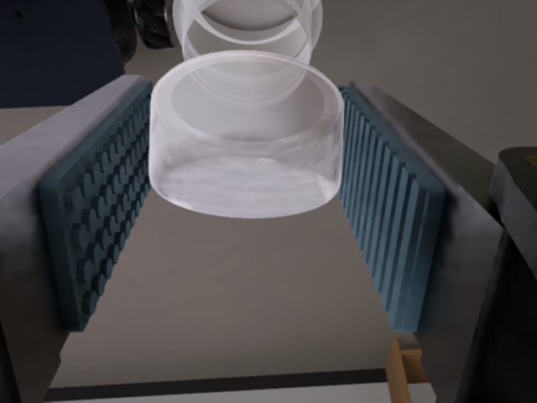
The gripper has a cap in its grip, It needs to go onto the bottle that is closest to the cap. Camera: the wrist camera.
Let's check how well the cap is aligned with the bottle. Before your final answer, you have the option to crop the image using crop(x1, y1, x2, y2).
crop(120, 0, 380, 260)
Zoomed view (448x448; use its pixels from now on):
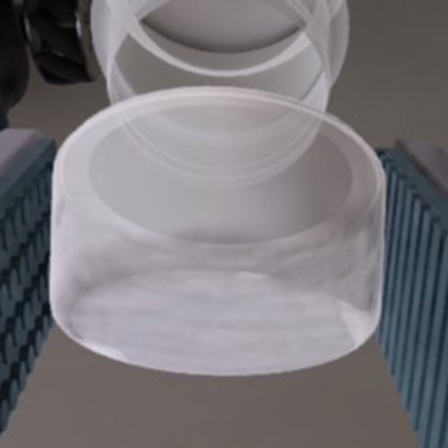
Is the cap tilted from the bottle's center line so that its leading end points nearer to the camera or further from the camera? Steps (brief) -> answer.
If it were straight, the cap would be seen about 36° from end-on
It's seen about 59° from end-on
Its rear end leans 59 - 36 = 23° further from the camera, so its leading end points nearer to the camera
Answer: nearer
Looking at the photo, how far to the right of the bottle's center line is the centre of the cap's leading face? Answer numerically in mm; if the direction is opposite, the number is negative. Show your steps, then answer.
Leading end at (221, 184), bottle at (219, 89)
Gap along the axis ≈ 24.2 mm
Pushed straight on, it lands at (222, 88)
Its miss has a component of 3.0 px to the right
Scale that way ≈ 6.67 px/mm
Offset = 3.0 / 6.67 = 0.4 mm
Answer: 0.4
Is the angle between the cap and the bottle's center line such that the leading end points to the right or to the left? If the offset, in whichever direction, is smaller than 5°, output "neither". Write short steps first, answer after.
Leading end at (221, 184)
20 mm back along its center line: (216, 328)
If it were straight, that would be at (219, 290)
The difference has a component of 3.4 px to the left
At about 8.51 px/mm, that's 3.4 / 8.51 = 0.4 mm
Its rear end leans asin(0.4 / 20) = 1° that way, so its leading end points to the right
Answer: neither
